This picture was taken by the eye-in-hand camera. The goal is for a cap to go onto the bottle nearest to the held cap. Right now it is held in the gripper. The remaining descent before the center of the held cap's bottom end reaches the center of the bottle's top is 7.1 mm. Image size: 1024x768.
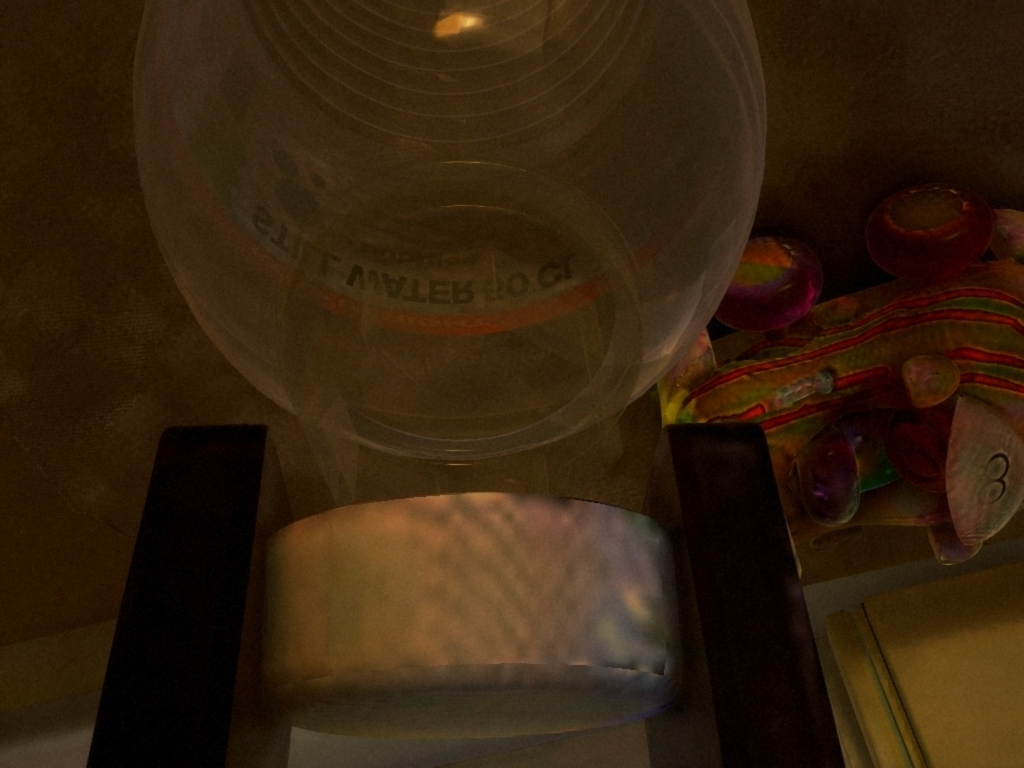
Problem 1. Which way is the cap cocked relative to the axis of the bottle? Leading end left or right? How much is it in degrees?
1° right
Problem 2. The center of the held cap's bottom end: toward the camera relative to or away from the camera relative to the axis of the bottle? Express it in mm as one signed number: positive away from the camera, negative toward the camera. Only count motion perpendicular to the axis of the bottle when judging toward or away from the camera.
5
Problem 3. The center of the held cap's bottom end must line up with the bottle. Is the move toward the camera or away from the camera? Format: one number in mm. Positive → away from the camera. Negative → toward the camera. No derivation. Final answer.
-5
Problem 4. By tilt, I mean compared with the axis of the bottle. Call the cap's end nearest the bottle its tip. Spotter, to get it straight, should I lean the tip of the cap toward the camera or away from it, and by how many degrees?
Away from the camera, 26°
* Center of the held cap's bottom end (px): (470, 555)
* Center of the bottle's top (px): (464, 437)
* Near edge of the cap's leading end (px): (466, 490)
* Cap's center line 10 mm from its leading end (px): (473, 701)
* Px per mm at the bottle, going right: 13.7
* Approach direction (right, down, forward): [-0.06, -0.64, 0.77]
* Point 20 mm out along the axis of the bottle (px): (471, 668)
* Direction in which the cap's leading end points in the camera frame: [-0.03, -0.91, 0.41]
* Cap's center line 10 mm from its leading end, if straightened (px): (474, 675)
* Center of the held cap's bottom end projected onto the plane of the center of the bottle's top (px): (468, 484)
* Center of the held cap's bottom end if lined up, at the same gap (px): (466, 508)
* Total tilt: 26°
